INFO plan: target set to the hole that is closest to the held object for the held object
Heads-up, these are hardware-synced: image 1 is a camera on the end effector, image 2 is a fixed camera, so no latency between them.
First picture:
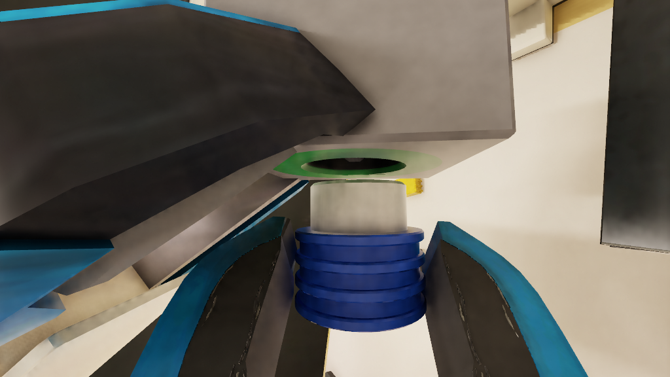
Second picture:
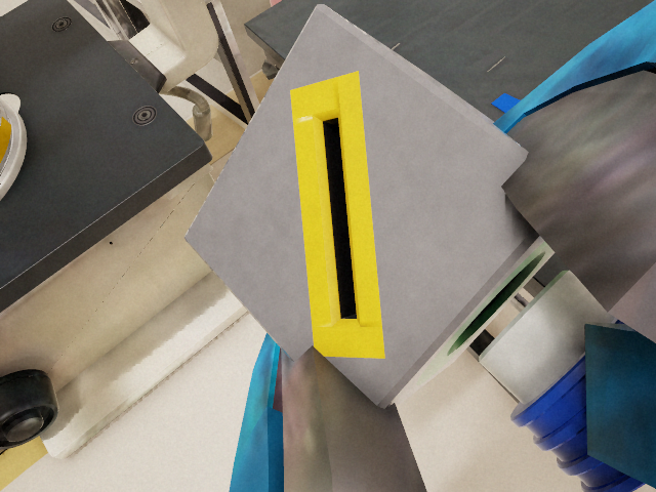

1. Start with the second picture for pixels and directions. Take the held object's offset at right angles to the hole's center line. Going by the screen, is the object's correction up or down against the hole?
The correction is down on the screen.
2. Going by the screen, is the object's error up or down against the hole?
The error is up on the screen.
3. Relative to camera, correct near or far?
Near
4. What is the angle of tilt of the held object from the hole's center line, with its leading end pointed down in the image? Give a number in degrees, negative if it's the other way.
0
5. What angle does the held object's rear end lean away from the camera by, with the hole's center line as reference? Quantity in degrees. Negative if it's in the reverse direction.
0
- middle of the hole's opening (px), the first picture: (352, 167)
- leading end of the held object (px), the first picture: (357, 184)
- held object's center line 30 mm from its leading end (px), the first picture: (358, 273)
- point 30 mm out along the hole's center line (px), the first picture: (353, 254)
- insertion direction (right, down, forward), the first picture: [-0.01, -1.00, 0.08]
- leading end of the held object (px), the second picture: (520, 314)
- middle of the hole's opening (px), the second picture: (495, 303)
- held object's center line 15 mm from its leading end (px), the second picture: (569, 357)
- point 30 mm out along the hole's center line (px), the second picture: (595, 391)
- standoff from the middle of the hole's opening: 6.1 mm
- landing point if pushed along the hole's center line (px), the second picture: (501, 297)
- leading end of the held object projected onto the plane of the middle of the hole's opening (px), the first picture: (357, 166)
